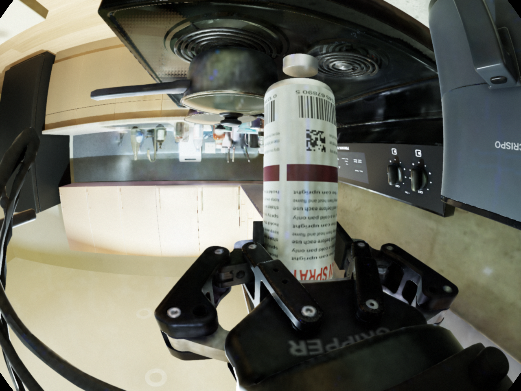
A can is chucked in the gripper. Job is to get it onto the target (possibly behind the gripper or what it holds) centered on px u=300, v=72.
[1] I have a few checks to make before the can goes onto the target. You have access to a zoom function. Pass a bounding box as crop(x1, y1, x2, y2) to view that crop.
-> crop(220, 40, 390, 210)
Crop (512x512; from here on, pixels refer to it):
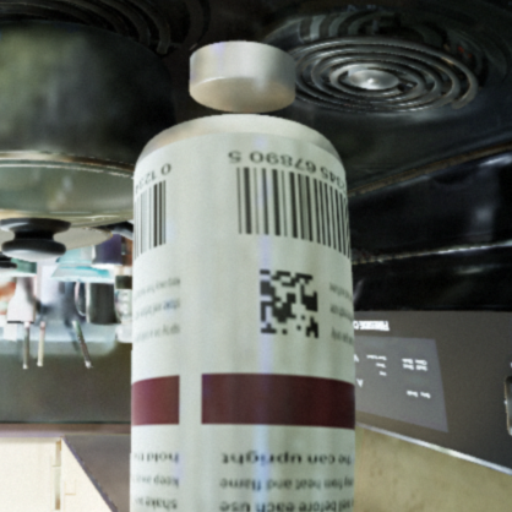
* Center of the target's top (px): x=242, y=97
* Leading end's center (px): x=238, y=159
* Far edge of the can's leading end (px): x=239, y=195
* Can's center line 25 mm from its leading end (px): x=241, y=250
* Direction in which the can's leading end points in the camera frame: [0.01, -1.00, -0.03]
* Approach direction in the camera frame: [0.04, -0.98, -0.20]
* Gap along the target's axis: 14.2 mm
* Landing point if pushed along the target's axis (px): x=239, y=108
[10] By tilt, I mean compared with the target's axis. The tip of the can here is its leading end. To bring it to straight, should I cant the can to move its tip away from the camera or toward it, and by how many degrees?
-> Tip toward the camera, 10°
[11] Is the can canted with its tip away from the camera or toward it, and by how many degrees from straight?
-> Tip away from the camera, 10°
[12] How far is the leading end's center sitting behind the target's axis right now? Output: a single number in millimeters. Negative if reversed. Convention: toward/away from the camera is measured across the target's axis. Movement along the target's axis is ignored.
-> 8.4
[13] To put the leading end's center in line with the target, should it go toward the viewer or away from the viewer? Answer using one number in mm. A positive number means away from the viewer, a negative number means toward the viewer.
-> -8.4
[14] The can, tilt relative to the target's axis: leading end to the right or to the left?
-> Left
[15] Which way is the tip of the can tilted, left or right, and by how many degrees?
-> Left, 3 degrees
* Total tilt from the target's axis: 10°
